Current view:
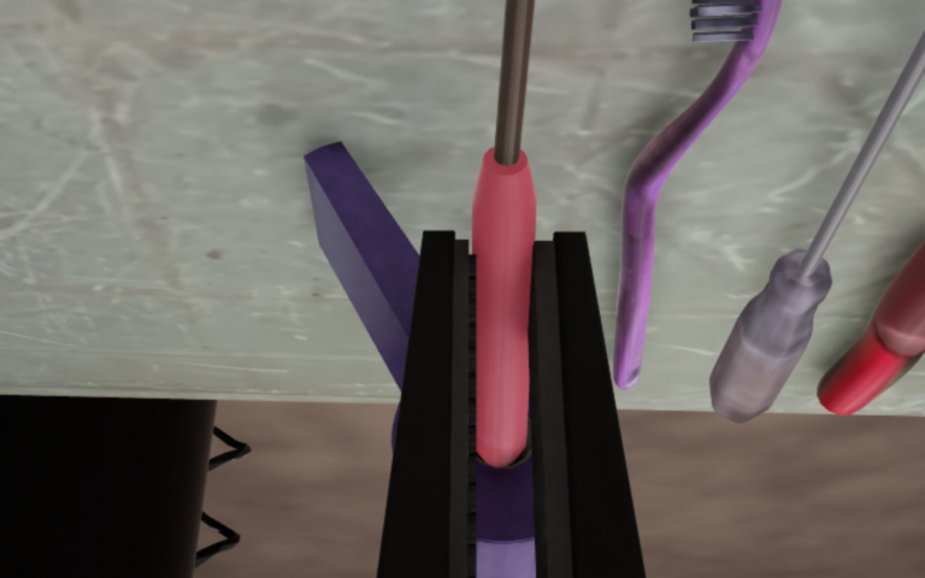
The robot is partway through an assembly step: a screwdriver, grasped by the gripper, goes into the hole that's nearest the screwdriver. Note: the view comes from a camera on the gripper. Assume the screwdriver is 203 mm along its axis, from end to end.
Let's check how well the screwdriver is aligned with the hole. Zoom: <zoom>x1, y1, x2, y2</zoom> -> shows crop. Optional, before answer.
<zoom>360, 310, 590, 540</zoom>
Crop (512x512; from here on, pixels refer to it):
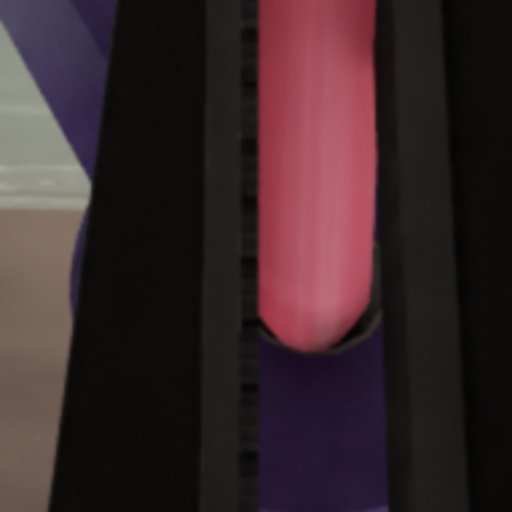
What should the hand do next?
Swing the screwdriver's back end 2.2° to the right and 9.9° toward the viewer, pivoting on its leading end. Move the screwdriver 3.8 mm away from the viewer. Then slide it straight in.
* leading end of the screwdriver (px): (308, 315)
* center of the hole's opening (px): (312, 282)
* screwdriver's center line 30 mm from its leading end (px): (321, 94)
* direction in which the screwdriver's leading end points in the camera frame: [-0.01, 0.65, 0.76]
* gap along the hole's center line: 2.0 mm
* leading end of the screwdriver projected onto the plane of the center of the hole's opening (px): (307, 324)
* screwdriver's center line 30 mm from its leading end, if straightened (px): (329, 157)
